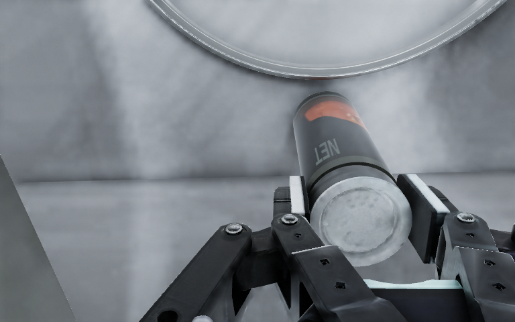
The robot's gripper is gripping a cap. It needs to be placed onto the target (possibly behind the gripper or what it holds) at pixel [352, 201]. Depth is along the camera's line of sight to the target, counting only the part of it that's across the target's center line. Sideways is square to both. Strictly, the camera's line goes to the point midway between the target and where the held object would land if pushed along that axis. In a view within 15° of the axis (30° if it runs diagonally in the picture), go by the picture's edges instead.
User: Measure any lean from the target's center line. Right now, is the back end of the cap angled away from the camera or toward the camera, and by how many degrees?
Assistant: Toward the camera, 9 degrees
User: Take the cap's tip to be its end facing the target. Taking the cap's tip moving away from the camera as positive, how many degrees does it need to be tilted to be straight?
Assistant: -9°
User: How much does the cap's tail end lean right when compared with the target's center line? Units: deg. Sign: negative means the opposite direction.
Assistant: 3
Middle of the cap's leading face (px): [353, 209]
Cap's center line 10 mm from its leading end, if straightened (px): [358, 224]
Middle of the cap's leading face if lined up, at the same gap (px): [354, 208]
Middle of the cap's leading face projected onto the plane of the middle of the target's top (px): [351, 202]
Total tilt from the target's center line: 9°
